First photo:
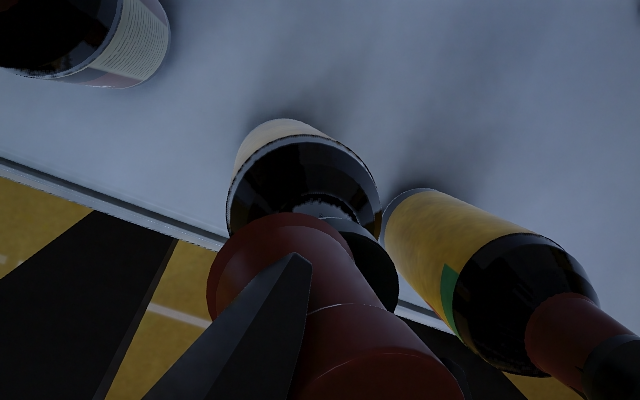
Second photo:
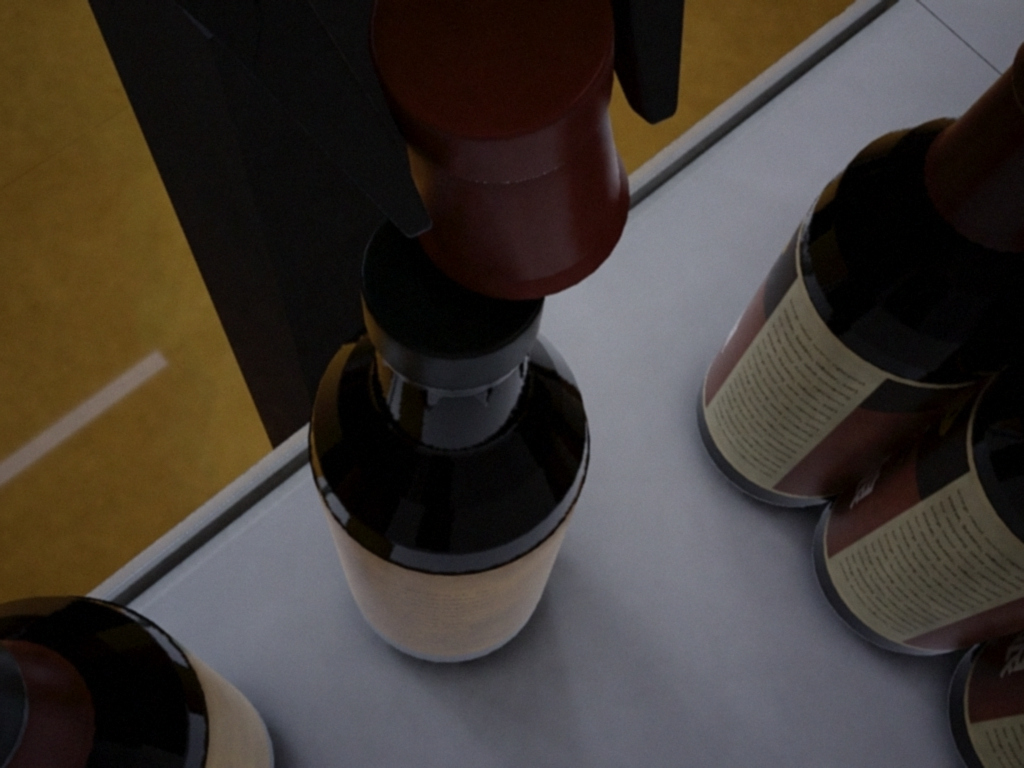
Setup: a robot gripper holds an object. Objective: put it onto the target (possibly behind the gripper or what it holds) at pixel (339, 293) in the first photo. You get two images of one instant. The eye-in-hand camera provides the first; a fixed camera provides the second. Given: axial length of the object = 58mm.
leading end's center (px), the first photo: [284, 287]
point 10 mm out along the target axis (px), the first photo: [346, 308]
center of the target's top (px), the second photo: [454, 270]
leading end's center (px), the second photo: [519, 196]
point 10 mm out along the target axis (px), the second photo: [455, 245]
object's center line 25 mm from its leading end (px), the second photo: [509, 135]
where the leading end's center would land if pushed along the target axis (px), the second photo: [516, 215]
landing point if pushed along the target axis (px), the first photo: [282, 278]

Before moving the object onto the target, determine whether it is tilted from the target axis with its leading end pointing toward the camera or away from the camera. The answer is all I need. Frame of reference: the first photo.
toward

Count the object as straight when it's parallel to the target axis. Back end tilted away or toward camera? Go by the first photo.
away

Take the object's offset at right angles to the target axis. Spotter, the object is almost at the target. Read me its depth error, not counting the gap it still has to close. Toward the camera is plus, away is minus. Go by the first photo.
+9.6 mm

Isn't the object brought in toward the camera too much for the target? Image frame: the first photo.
Yes

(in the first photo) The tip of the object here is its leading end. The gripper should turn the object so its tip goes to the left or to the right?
So the tip goes to the right.

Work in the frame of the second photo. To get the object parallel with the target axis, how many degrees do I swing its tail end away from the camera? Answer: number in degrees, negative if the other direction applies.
7

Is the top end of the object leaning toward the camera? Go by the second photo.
Yes

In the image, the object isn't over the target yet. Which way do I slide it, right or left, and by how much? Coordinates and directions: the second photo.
Left, 10.4 mm

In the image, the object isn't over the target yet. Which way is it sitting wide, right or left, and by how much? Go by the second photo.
Right, 10.4 mm
